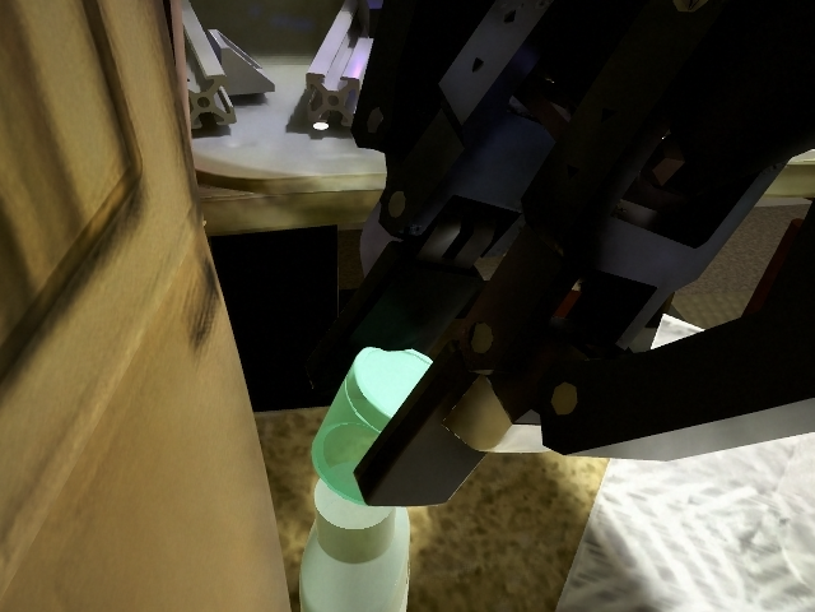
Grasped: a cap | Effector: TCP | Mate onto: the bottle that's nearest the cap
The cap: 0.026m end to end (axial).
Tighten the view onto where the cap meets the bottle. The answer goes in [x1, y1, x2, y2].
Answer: [260, 340, 470, 550]
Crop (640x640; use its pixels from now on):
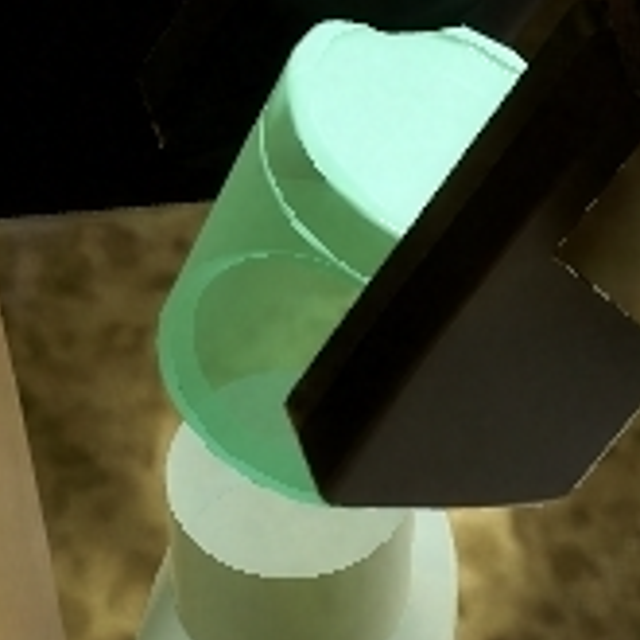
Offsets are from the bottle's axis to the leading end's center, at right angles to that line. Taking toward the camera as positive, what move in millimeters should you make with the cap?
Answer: 4.3 mm
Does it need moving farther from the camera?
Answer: No.
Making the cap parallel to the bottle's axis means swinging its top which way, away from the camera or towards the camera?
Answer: towards
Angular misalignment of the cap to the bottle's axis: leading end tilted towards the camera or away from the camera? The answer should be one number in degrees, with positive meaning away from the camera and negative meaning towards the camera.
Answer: -3
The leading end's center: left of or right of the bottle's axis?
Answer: right
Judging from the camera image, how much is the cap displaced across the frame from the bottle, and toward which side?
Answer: 1.0 mm toward the right
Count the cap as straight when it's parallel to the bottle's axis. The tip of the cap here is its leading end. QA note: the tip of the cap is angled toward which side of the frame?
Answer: Left
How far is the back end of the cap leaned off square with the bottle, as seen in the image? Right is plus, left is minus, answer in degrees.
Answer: 21°
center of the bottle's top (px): (291, 470)
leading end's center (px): (306, 376)
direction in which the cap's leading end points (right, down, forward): [-0.39, 0.73, 0.56]
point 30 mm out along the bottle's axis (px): (292, 177)
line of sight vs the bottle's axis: 36°
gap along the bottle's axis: 4.8 mm
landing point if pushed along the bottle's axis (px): (306, 419)
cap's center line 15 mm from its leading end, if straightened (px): (308, 234)
